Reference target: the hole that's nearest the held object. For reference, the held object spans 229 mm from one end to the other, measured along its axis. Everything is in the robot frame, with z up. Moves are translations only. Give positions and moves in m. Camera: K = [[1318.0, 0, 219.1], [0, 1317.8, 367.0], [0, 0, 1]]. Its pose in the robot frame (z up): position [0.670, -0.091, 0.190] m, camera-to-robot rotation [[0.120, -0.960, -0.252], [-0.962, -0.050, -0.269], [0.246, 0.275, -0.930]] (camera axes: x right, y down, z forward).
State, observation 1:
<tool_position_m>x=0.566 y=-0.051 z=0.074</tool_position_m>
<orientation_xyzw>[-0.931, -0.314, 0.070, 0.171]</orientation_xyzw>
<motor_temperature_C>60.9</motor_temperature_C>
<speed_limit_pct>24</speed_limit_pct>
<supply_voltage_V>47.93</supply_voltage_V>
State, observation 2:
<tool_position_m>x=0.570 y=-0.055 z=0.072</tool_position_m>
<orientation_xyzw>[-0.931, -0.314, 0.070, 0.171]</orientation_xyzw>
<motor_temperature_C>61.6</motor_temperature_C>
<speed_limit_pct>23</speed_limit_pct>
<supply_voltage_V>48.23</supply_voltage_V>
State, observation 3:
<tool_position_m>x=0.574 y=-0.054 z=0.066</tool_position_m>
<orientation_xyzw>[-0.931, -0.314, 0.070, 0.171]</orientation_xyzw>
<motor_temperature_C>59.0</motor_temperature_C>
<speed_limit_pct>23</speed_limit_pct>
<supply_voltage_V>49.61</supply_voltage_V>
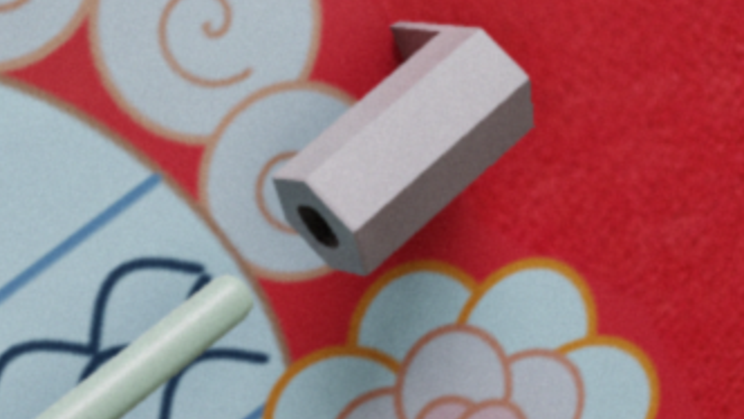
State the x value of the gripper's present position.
0.574
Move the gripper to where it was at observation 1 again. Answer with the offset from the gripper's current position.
x=-0.008 y=0.003 z=0.008
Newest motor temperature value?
59.0 C
